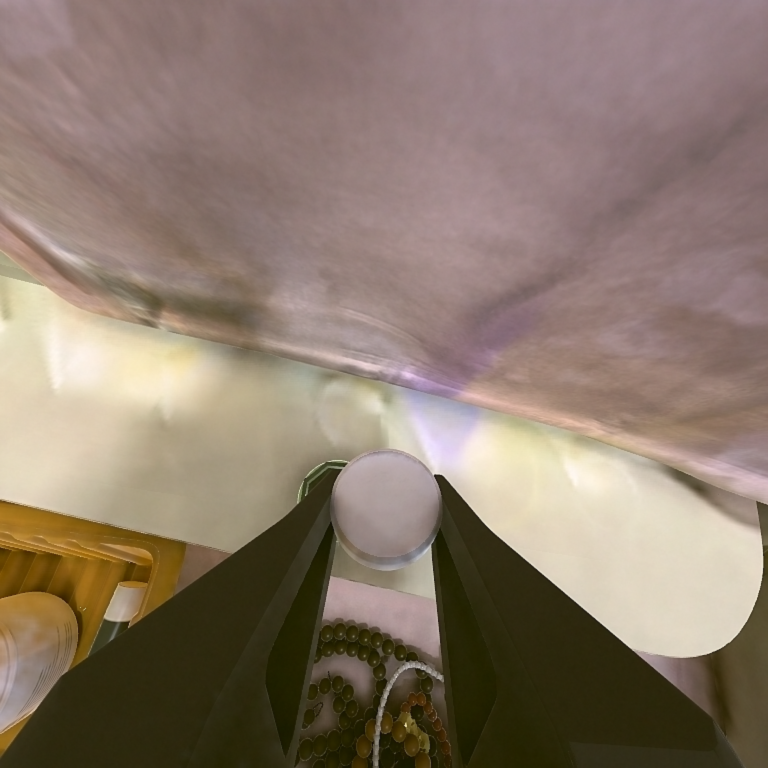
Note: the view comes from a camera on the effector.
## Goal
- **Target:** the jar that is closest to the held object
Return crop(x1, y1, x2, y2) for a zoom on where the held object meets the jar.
crop(240, 410, 490, 660)
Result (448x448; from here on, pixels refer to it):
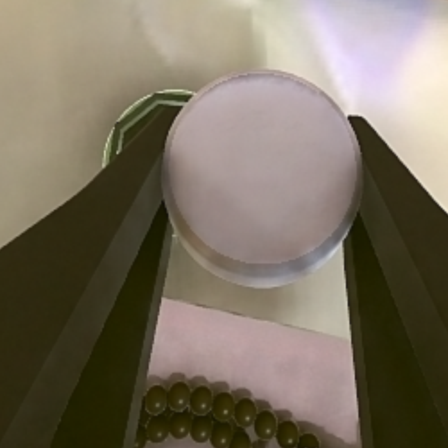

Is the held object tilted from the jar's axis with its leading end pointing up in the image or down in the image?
Down

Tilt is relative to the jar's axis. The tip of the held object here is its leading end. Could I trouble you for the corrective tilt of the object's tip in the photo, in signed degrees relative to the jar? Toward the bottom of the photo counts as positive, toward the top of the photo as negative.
-16°

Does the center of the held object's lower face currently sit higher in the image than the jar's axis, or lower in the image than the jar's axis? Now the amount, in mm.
Lower, 4.3 mm

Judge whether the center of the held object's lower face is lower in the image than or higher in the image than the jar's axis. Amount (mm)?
Lower, 4.3 mm

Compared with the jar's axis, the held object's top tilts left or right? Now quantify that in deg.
Left, 5°

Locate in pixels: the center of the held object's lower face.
[260, 178]

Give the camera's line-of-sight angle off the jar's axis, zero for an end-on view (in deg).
3°

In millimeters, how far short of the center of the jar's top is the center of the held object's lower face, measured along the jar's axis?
Can't tell exactly from nearly end-on: about 14 to 27 mm. A look from the side would help.

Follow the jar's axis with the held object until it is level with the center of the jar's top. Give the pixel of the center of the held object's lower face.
[247, 180]
